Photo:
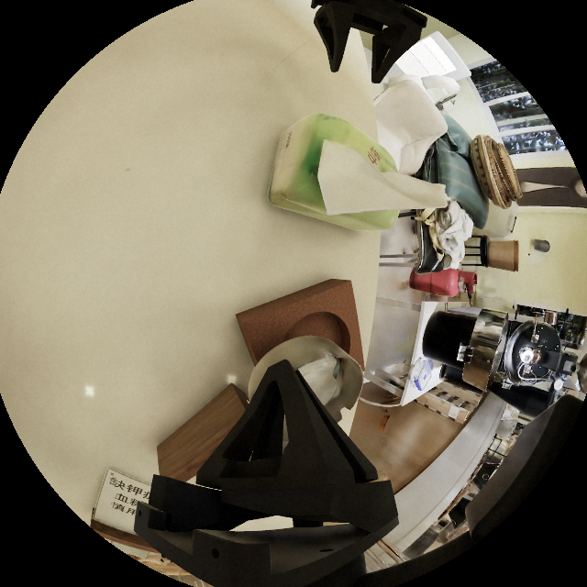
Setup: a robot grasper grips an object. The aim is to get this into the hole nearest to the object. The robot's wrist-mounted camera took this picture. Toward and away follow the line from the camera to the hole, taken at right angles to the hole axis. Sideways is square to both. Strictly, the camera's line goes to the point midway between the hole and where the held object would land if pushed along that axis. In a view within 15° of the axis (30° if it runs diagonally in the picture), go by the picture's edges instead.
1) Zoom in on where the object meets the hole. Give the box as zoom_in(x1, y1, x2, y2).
zoom_in(120, 220, 410, 510)
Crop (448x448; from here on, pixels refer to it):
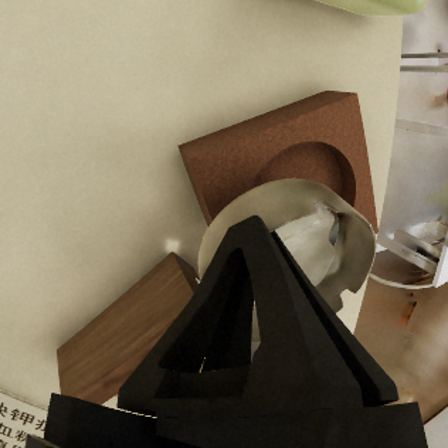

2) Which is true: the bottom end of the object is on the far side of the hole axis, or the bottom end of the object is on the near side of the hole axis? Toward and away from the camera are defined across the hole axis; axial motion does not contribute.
near side

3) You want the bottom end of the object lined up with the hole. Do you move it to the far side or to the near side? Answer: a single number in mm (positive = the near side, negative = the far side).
-20.6

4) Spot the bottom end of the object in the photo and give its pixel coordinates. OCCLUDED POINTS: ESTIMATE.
[275, 247]

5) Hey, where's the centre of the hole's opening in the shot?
[304, 206]

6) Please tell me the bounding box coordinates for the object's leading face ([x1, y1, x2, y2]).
[197, 177, 342, 301]

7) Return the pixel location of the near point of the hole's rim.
[261, 167]

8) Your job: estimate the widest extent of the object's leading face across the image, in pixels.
156 px

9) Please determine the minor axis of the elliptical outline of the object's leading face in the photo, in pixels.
109 px

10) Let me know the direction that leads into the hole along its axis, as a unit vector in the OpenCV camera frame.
[-0.43, -0.11, 0.89]

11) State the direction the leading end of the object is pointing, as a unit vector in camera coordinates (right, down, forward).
[-0.39, -0.27, 0.88]

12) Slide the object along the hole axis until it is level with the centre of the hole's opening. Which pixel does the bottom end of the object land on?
[253, 225]
